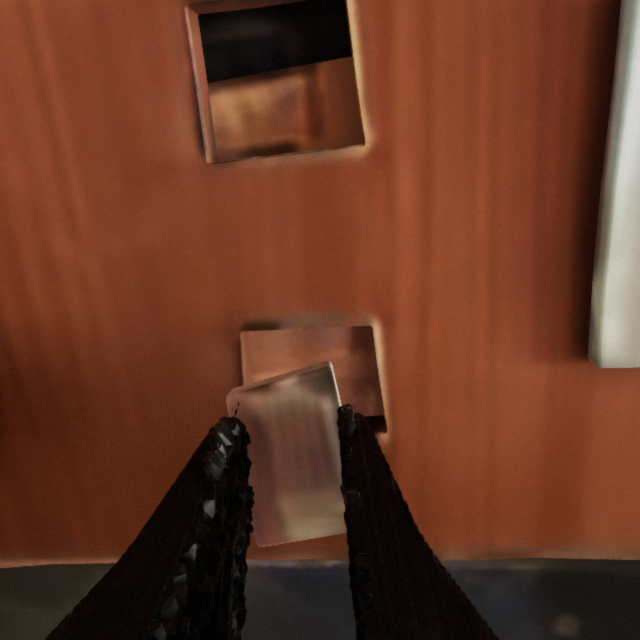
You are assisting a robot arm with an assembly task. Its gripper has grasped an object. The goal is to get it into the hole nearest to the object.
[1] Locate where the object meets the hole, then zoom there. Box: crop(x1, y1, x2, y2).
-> crop(120, 290, 450, 620)
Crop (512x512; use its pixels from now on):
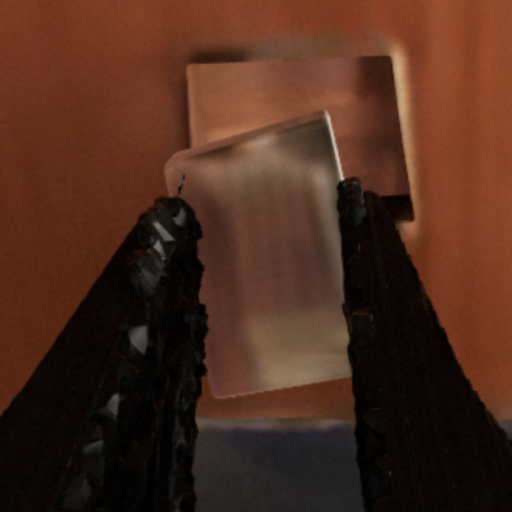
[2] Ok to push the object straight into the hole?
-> Not yet. Swing the object's back end 12° further from the camera, pivoting on its leading end. Then slide it straight in.
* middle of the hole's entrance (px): (293, 145)
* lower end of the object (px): (272, 247)
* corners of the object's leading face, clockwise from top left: (160, 143), (327, 107), (382, 348), (221, 379)
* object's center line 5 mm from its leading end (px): (269, 261)
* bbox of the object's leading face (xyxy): [160, 107, 382, 379]
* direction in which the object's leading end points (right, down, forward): [0.04, -0.13, 0.99]
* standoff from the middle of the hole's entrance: 28.5 mm
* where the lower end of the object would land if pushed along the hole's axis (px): (292, 149)
